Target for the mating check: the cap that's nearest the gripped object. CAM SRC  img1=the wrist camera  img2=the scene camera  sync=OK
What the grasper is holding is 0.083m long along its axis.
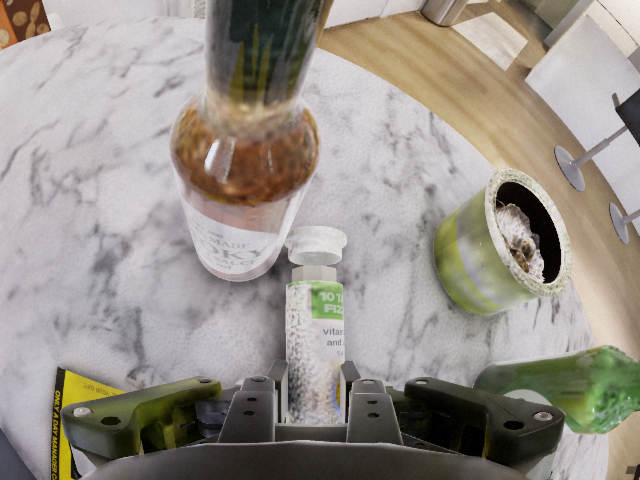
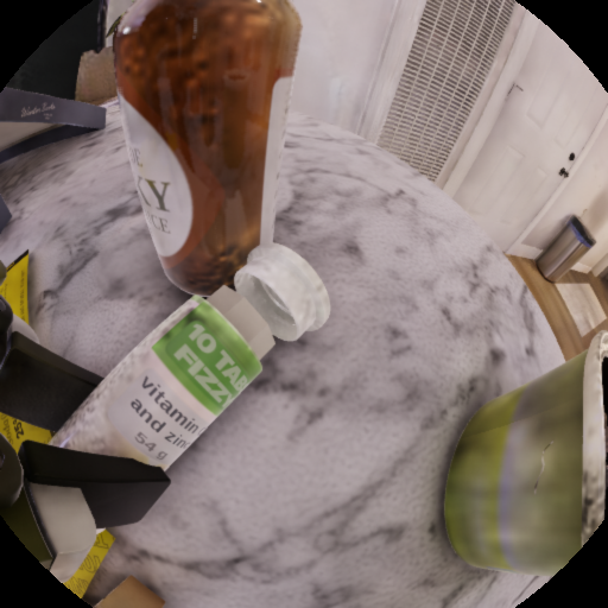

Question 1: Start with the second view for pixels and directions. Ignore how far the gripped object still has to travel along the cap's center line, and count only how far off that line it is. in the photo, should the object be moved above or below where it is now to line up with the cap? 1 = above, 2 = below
2

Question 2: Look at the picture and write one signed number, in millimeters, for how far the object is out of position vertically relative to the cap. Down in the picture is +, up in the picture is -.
-1.8 mm

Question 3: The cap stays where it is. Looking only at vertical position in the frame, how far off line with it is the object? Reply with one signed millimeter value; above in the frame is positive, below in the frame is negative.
+1.8 mm

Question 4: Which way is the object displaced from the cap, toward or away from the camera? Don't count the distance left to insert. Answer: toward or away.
toward

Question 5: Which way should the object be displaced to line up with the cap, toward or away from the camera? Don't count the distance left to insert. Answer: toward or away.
away

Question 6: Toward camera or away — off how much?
1.9 mm toward the camera.
